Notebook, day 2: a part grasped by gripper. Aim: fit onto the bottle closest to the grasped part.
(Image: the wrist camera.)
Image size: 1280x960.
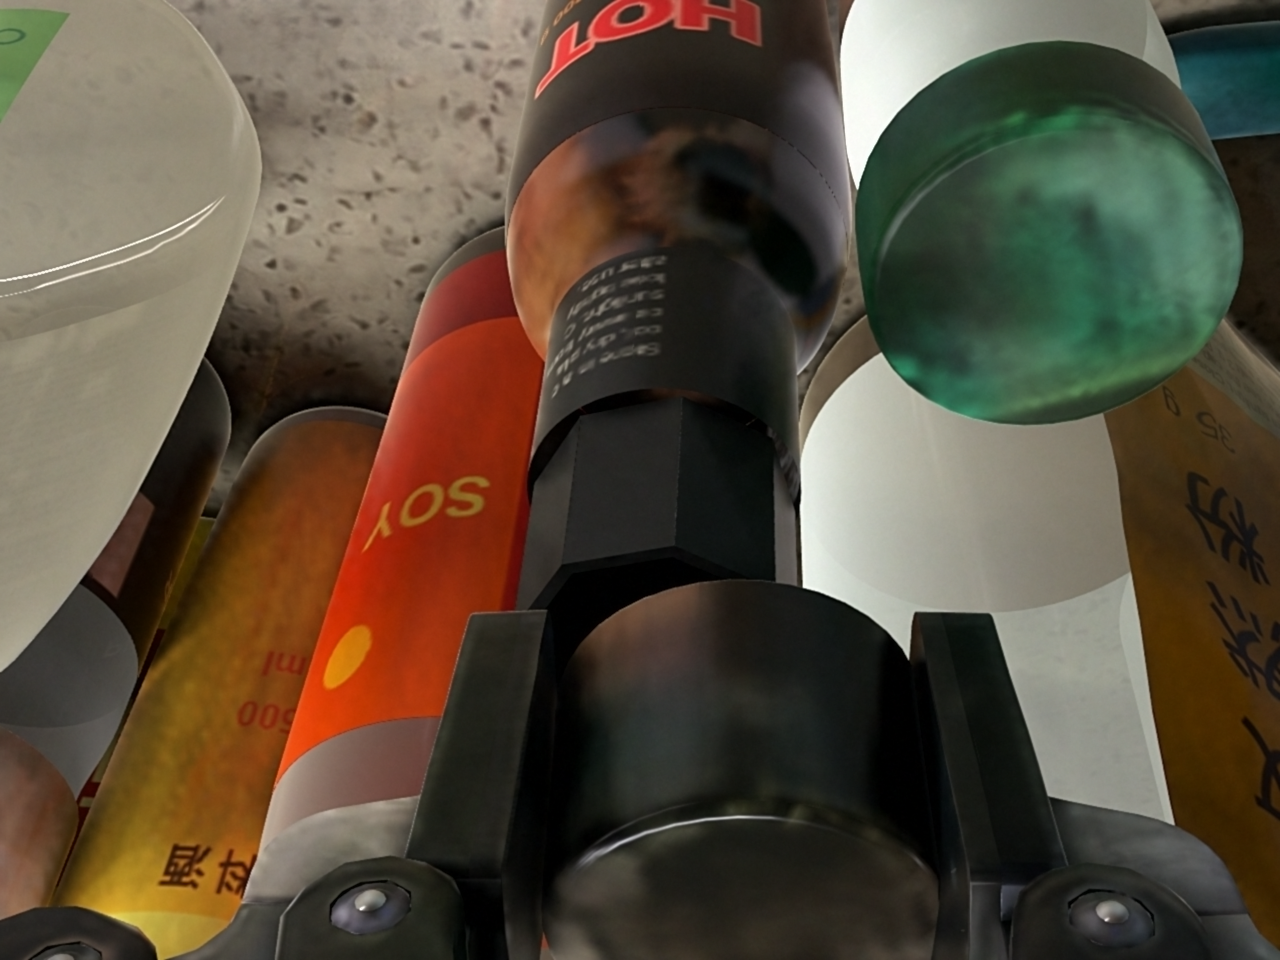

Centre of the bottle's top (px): (655, 646)
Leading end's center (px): (737, 708)
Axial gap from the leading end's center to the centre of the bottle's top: 7.9 mm
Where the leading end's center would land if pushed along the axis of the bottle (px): (738, 644)
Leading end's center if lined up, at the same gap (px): (652, 709)
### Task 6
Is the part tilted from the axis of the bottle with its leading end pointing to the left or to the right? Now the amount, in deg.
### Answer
1° left
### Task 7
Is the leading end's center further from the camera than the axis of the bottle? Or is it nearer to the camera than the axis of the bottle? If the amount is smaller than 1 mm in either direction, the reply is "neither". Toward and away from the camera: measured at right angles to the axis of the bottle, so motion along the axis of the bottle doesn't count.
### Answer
neither
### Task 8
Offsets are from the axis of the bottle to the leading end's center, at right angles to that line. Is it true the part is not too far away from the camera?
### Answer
Yes
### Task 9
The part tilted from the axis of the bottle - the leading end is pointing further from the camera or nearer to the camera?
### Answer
Further
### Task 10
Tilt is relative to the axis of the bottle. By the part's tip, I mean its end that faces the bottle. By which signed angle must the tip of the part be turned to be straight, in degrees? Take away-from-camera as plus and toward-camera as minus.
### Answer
-3°
